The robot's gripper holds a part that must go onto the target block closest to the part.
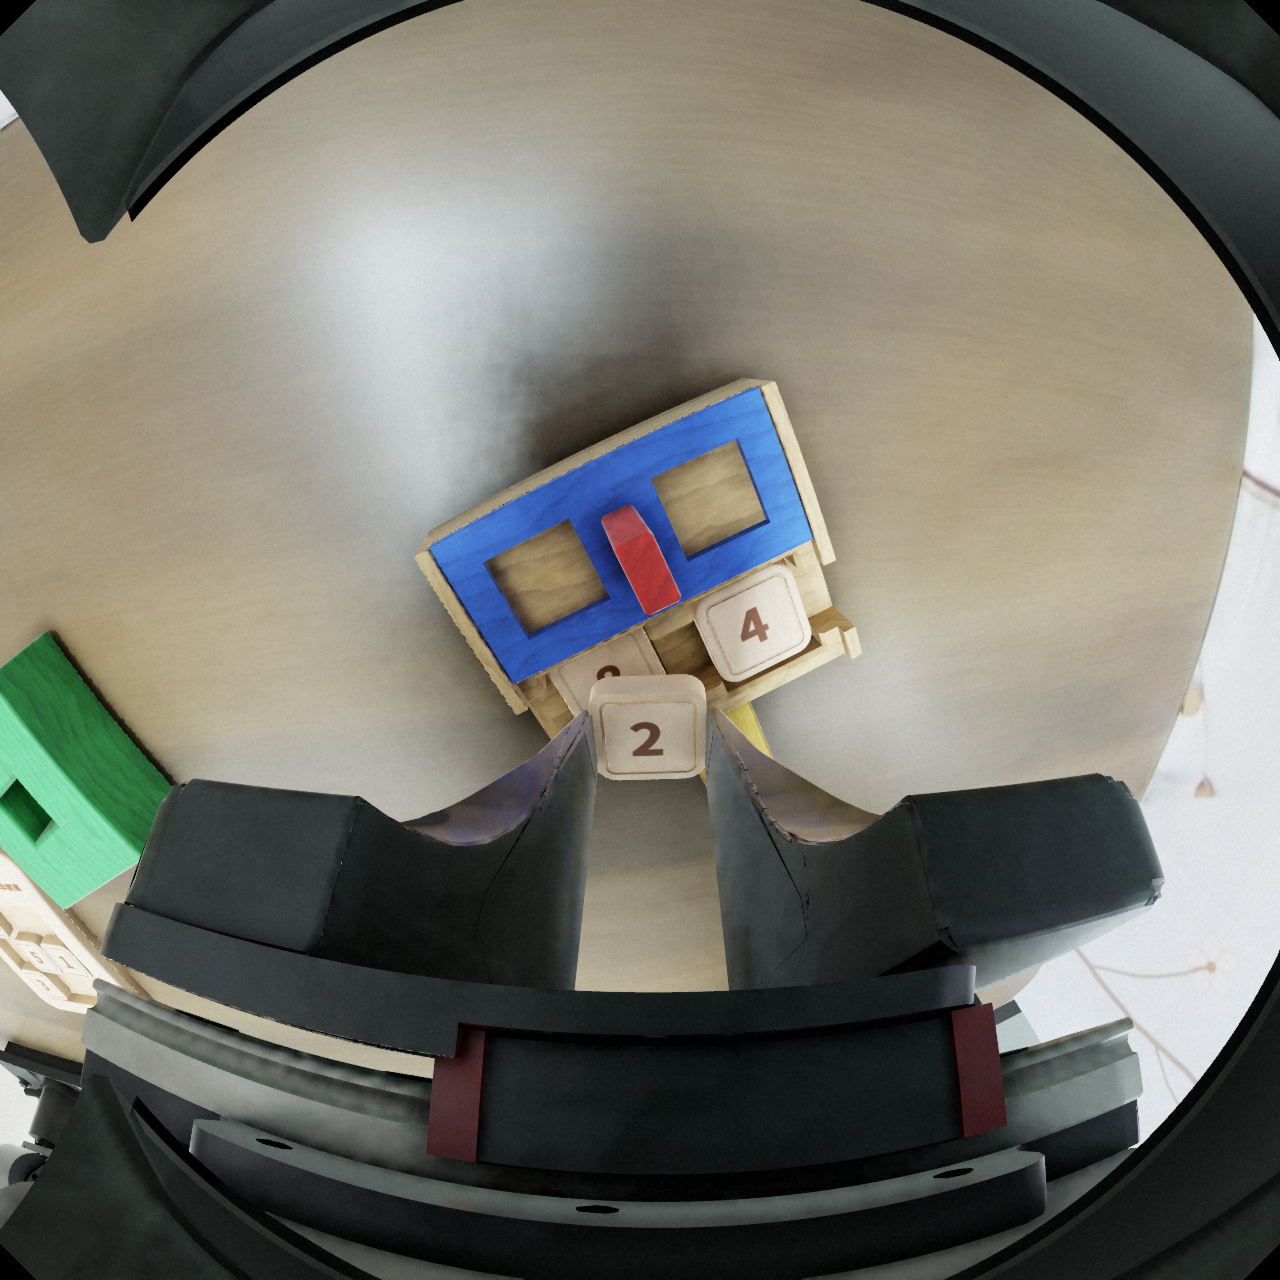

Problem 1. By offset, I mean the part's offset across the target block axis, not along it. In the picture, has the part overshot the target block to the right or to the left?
It has overshot to the right.

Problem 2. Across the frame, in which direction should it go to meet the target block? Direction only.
left

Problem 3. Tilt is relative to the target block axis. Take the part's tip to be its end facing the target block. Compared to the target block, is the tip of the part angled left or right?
Right.

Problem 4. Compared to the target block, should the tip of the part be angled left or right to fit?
Left.

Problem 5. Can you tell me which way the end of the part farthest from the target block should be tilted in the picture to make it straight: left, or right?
Right

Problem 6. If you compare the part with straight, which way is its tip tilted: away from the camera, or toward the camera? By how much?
Toward the camera, 2.2 degrees

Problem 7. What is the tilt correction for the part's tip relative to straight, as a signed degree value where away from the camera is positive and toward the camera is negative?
+2.2°

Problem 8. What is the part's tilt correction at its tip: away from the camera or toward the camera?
The tip needs 2.2° away from the camera.

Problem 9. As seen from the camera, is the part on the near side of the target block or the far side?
far

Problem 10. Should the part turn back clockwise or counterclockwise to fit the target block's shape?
counterclockwise

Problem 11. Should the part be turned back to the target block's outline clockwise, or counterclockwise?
counterclockwise
